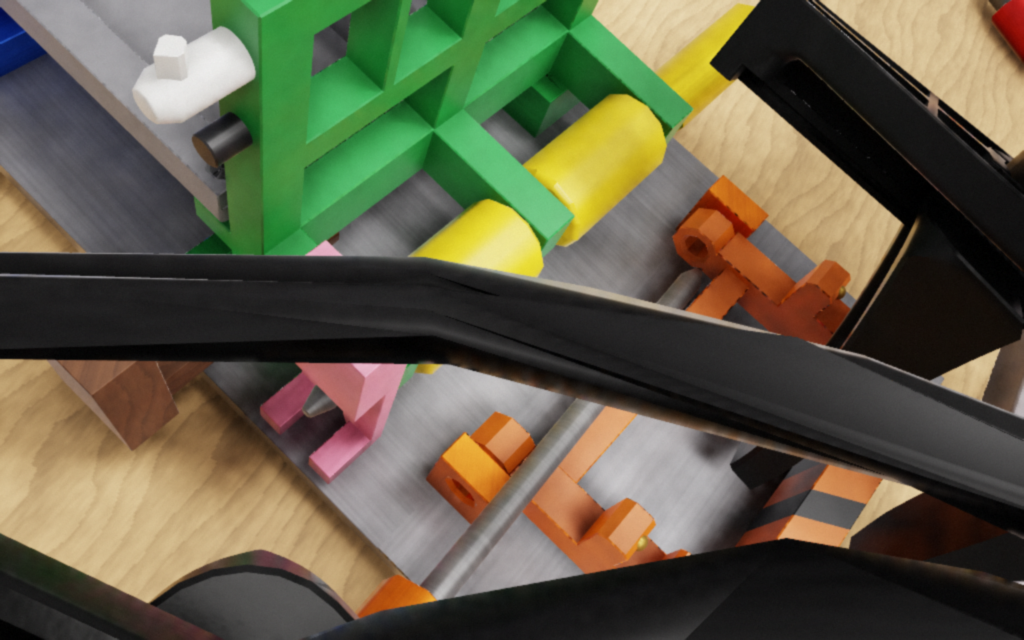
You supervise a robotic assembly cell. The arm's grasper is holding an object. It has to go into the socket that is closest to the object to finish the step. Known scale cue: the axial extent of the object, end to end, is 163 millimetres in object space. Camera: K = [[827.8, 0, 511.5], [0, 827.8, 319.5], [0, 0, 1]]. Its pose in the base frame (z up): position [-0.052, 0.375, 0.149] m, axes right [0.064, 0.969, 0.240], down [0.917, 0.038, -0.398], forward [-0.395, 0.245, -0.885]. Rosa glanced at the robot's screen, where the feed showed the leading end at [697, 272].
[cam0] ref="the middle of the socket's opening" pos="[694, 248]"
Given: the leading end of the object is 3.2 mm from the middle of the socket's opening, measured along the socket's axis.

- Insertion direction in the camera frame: [0.65, -0.61, 0.45]
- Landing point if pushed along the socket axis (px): [704, 264]
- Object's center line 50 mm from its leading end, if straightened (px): [580, 397]
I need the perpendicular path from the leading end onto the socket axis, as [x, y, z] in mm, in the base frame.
[-3.4, -3.3, 2.3]
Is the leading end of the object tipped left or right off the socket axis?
Left
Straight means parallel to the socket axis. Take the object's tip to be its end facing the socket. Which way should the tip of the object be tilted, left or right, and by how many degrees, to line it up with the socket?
Right, 2.4 degrees
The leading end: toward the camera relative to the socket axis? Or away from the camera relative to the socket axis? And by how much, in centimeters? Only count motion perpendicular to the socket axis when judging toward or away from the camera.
Away, 0.23 cm
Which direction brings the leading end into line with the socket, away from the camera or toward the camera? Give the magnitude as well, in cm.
Toward, 0.23 cm
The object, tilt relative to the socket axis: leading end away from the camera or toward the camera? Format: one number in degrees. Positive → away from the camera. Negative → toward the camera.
11.9
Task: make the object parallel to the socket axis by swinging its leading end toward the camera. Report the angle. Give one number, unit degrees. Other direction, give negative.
11.9
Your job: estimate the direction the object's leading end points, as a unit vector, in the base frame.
[-0.71, 0.67, -0.21]
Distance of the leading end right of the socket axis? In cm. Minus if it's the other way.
0.48
